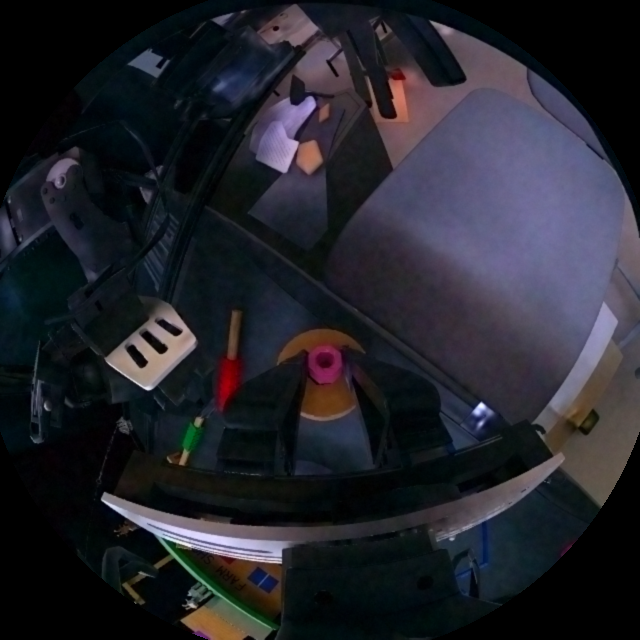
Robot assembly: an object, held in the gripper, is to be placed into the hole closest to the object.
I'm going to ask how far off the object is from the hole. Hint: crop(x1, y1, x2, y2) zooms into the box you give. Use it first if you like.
crop(280, 310, 380, 410)
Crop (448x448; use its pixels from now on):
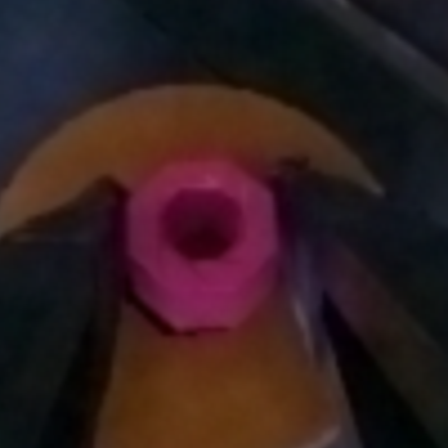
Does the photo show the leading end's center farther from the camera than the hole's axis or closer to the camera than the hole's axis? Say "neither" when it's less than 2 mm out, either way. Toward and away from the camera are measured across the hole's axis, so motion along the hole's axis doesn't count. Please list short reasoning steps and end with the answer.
Leading end at [203, 265], hole at [191, 267]
Gap along the axis ≈ 3.2 mm
Pushed straight in, it lands at [203, 273]
Its miss has a component of 6.6 px closer to the camera
Scale that way ≈ 6.29 px/mm
Offset = 6.6 / 6.29 = 1.0 mm
Answer: neither
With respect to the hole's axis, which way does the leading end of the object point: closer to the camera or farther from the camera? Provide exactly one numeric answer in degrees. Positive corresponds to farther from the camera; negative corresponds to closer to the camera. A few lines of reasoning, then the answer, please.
Leading end at [203, 265]
10 mm back along its center line: [202, 233]
If it were straight, that would be at [202, 239]
The difference has a component of 6.0 px farther from the camera
At about 6.75 px/mm, that's 6.0 / 6.75 = 0.9 mm
Its back end leans asin(0.9 / 10) = 5° that way, so its leading end points closer to the camera
Answer: -5
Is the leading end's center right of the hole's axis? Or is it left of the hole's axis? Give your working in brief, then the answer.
Leading end at [203, 265], hole at [191, 267]
Gap along the axis ≈ 3.2 mm
Pushed straight in, it lands at [203, 273]
Its miss has a component of 12.2 px right
Scale that way ≈ 6.78 px/mm
Offset = 12.2 / 6.78 = 1.8 mm
Answer: right
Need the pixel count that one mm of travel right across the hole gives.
6.8
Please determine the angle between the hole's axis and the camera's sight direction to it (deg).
21°
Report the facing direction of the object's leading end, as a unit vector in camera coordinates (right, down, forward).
[0.03, 0.62, 0.79]
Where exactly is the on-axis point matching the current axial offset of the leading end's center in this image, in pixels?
[190, 259]
